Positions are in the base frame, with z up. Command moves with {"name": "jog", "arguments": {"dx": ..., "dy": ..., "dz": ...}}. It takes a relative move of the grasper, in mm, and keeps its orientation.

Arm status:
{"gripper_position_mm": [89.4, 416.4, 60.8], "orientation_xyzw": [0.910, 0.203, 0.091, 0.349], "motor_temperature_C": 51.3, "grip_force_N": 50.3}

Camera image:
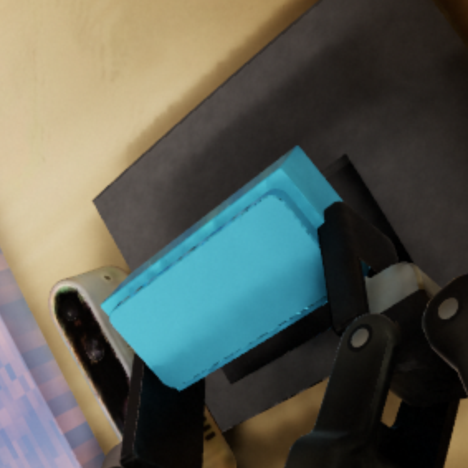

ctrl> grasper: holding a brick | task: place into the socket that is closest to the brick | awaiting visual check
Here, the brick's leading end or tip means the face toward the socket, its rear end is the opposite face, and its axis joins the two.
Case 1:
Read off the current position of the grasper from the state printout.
[89.4, 416.4, 60.8]
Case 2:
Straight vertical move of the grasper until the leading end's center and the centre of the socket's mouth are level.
{"name": "jog", "arguments": {"dx": 0.0, "dy": 0.0, "dz": -11.7}}
